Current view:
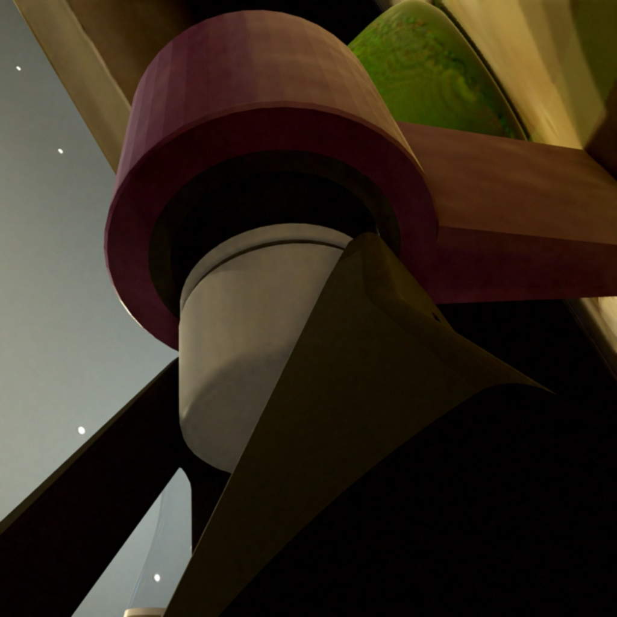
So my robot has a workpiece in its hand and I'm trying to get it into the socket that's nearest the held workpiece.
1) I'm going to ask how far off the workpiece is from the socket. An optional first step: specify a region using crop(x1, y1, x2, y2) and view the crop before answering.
crop(90, 20, 460, 390)
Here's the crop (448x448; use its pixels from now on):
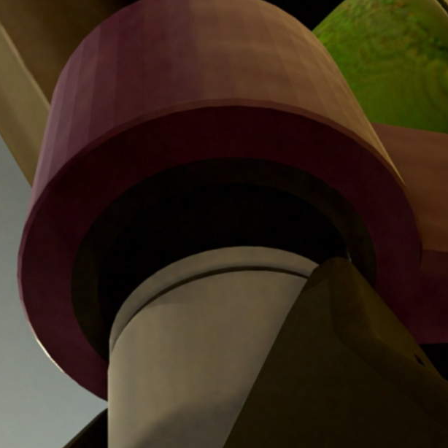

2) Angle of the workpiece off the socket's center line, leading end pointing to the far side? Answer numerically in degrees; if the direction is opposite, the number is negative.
-3

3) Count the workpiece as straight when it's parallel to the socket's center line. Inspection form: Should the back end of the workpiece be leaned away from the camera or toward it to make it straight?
The back end should be leaned 3° toward the camera.

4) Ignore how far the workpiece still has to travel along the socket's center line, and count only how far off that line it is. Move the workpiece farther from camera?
No

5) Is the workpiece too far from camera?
Yes

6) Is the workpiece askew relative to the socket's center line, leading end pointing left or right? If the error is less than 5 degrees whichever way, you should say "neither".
neither
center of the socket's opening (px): (228, 297)
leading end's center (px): (234, 342)
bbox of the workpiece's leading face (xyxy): [109, 245, 353, 417]
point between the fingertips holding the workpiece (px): (247, 372)
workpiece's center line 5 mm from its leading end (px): (239, 372)
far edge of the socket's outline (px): (241, 382)
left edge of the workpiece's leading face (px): (112, 363)
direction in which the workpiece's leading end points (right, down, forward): [-0.16, -0.72, 0.67]
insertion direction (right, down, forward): [-0.14, -0.69, 0.71]
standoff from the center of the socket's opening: 3.5 mm
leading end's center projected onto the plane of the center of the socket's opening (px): (231, 323)
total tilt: 3 degrees
